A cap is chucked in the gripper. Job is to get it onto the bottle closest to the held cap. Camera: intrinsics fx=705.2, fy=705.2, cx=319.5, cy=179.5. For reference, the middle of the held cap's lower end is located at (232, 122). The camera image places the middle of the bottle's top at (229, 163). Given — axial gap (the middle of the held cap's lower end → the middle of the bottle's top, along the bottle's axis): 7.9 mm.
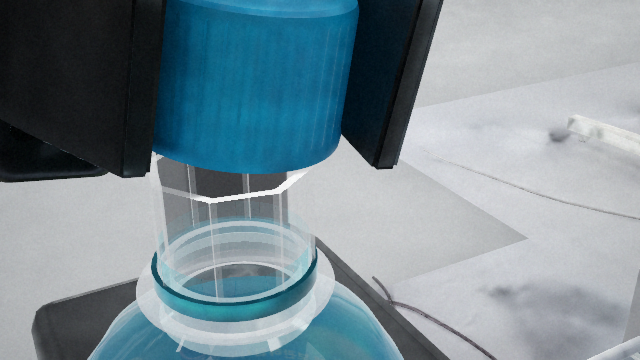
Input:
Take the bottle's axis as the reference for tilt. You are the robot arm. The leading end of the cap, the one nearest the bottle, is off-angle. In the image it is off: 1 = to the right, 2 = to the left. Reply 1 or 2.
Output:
2
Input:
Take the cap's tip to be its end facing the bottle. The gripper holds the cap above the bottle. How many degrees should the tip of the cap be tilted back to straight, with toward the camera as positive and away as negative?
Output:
+3°
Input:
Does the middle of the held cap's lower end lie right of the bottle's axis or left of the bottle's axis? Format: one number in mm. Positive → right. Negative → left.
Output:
1
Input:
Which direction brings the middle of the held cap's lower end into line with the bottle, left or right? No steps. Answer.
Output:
left
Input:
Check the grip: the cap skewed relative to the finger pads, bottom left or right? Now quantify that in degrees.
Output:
0 degrees
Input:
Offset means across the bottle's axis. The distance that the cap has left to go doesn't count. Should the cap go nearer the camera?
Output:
No
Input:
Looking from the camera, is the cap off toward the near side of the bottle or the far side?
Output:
Near side
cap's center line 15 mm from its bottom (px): (244, 20)
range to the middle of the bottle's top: 10.9 cm
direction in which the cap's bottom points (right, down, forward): [-0.16, 0.88, 0.45]
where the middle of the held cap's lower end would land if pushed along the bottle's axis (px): (235, 171)
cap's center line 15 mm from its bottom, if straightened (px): (226, 18)
